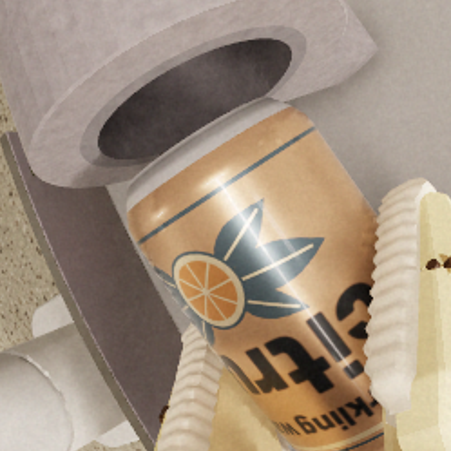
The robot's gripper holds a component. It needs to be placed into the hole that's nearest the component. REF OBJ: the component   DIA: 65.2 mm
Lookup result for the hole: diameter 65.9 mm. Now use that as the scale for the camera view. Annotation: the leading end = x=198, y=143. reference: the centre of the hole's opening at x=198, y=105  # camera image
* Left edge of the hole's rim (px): x=103, y=154
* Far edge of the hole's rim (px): x=211, y=132
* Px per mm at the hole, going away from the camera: 1.1
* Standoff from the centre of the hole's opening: 9.3 mm
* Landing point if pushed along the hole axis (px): x=184, y=117
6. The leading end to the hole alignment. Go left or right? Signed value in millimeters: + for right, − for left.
5.4
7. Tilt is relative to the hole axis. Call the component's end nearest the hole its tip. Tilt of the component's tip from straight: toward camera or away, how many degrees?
Toward, 9°
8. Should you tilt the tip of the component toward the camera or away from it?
away
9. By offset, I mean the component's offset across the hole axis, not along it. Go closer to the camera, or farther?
Closer.
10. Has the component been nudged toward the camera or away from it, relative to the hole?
Away from it
